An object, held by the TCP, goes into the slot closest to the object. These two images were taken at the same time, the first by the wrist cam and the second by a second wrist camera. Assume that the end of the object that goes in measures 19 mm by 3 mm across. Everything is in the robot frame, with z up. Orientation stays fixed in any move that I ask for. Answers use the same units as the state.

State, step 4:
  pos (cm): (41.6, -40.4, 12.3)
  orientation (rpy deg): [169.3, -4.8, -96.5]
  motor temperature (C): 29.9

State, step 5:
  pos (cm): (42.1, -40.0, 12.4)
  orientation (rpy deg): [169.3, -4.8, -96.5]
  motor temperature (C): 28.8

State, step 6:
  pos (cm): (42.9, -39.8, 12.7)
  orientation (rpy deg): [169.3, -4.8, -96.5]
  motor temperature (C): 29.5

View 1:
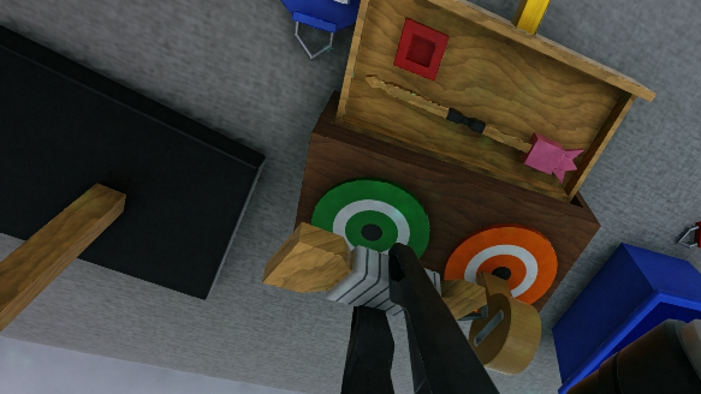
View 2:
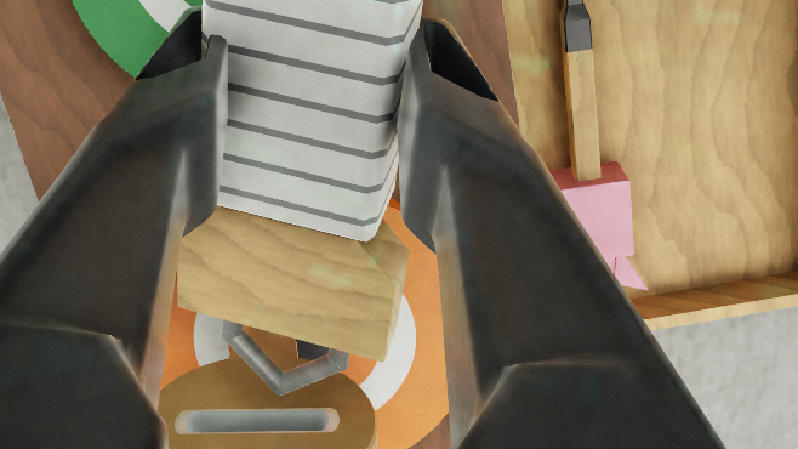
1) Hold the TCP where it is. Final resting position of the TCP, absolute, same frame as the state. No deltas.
(42.9, -39.8, 12.7)
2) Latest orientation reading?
[169.3, -4.8, -96.5]
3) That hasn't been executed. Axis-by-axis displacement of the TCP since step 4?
(1.3, 0.6, 0.4)
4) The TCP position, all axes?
(42.9, -39.8, 12.7)
